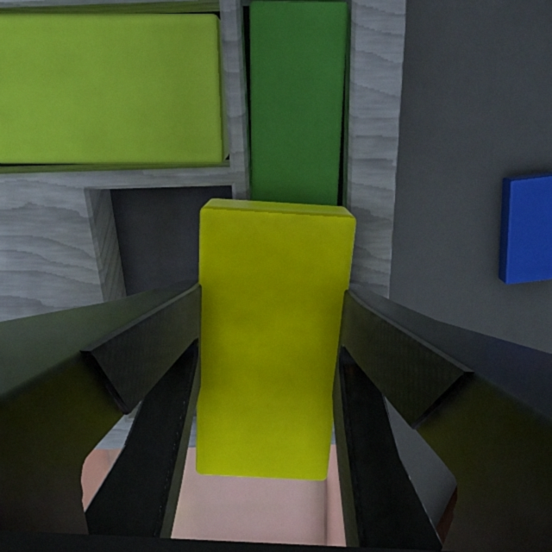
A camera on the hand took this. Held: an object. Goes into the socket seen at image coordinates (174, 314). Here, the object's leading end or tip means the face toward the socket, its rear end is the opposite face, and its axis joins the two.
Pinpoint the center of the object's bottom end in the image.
(269, 331)
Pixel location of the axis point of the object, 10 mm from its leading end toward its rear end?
(269, 351)
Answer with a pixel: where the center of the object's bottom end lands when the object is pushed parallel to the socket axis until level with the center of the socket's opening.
(270, 316)
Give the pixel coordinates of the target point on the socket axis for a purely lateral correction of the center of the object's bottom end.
(167, 329)
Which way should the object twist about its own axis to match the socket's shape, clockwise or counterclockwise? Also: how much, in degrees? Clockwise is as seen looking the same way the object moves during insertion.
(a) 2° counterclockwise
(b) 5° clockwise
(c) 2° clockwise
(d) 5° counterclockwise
d
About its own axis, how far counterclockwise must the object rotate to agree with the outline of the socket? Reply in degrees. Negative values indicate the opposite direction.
5
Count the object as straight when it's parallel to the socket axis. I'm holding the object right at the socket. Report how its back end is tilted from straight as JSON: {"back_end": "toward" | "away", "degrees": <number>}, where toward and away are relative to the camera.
{"back_end": "toward", "degrees": 4}
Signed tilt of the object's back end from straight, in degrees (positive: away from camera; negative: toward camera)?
-4°
